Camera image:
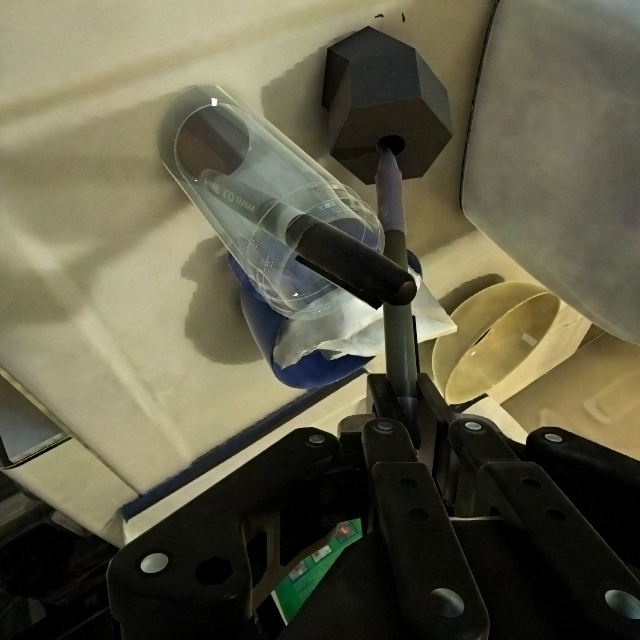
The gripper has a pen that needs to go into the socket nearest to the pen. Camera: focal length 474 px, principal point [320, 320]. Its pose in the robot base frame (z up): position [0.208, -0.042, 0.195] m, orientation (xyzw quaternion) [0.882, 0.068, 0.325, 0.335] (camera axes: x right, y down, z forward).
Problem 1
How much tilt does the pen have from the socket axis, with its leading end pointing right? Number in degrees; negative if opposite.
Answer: 1

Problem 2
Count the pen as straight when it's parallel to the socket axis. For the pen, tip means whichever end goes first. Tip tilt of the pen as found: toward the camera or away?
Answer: As found, the tip is tilted 3° away from the camera.

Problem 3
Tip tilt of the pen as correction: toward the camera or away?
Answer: As correction, the tip should be tilted 3° toward the camera.

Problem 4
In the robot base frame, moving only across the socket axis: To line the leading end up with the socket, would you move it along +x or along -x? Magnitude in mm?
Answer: 1.3 mm +x

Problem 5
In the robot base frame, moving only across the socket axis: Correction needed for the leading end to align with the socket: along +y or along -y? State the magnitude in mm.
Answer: 0.8 mm +y

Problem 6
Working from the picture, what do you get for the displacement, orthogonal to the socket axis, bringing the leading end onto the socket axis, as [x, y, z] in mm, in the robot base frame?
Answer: [1.3, 0.8, 1.0]

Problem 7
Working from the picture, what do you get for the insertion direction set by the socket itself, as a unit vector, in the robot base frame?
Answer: [0.34, 0.47, -0.82]

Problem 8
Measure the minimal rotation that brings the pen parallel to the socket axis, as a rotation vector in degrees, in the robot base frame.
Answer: [2, 2, 2]

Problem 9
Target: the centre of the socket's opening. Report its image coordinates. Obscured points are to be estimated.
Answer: [390, 146]

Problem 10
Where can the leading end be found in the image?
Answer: [386, 149]

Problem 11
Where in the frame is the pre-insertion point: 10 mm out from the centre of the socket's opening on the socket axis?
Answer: [392, 163]

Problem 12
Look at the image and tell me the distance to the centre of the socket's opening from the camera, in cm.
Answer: 22.5 cm

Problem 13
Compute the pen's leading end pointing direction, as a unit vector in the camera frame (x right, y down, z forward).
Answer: [0.02, -0.89, 0.46]

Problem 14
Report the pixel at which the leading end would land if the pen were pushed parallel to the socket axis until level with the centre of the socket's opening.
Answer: [386, 146]

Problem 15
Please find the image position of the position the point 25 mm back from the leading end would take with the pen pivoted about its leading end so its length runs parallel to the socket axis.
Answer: [390, 194]
